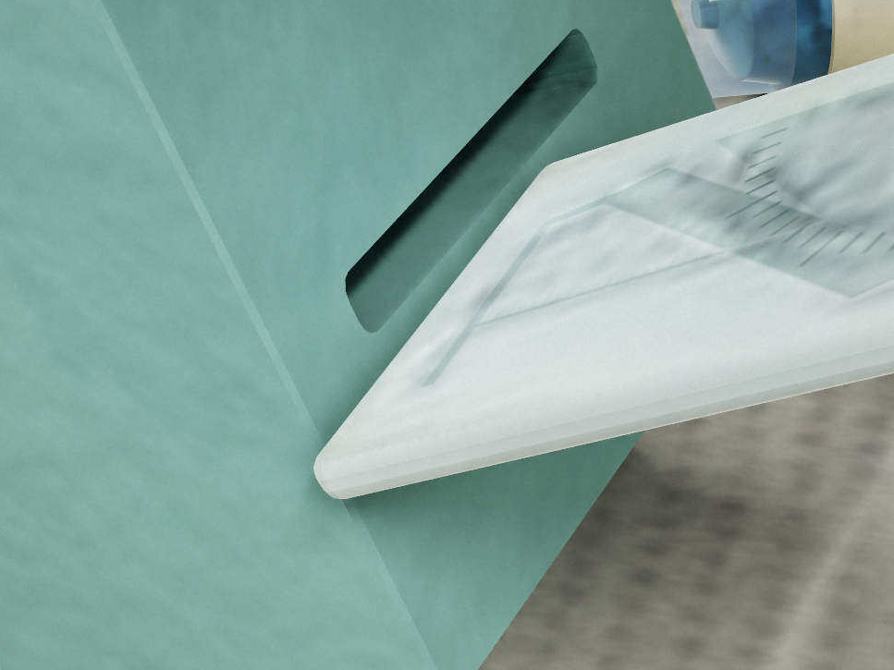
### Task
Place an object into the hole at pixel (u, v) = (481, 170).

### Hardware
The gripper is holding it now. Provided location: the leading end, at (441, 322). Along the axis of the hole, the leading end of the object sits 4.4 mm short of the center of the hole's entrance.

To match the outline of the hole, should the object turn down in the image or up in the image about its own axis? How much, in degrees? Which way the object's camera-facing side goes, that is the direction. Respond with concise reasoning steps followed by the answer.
Across its leading end, its midline runs from (430, 304) to (453, 340)
Matched to the hole, that would run from (430, 304) to (452, 341)
So it's rolled about 2° down in the image
=> up, 2 degrees
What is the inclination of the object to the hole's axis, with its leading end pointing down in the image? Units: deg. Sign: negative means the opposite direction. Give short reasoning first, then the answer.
Leading end at (441, 322)
50 mm back along its center line: (727, 244)
If it were straight, that would be at (746, 277)
The difference has a component of 36.1 px up in the image
At about 7.63 px/mm, that's 36.1 / 7.63 = 4.7 mm
Its tail end leans asin(4.7 / 50) = 5° that way, so its leading end points down in the image
=> 5
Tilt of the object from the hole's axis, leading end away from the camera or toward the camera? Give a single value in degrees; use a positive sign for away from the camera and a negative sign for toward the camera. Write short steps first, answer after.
Leading end at (441, 322)
50 mm back along its center line: (727, 244)
If it were straight, that would be at (746, 277)
The difference has a component of 10.5 px toward the camera
At about 3.77 px/mm, that's 10.5 / 3.77 = 2.8 mm
Its tail end leans asin(2.8 / 50) = 3° that way, so its leading end points away from the camera
=> 3
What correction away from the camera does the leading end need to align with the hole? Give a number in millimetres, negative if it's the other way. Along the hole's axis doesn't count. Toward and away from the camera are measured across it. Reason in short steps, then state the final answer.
Leading end at (441, 322), hole at (481, 170)
Gap along the axis ≈ 4.4 mm
Pushed straight in, it lands at (417, 326)
Its miss has a component of 89.5 px toward the camera
Scale that way ≈ 3.91 px/mm
Offset = 89.5 / 3.91 = 22.9 mm
=> 22.9
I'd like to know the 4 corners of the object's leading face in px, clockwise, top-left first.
(541, 164), (561, 198), (326, 506), (301, 468)
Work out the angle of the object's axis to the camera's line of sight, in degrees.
51 degrees
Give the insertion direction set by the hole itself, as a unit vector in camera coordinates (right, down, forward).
[-0.77, 0.14, 0.63]
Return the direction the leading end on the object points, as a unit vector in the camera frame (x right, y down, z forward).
[-0.71, 0.23, 0.67]
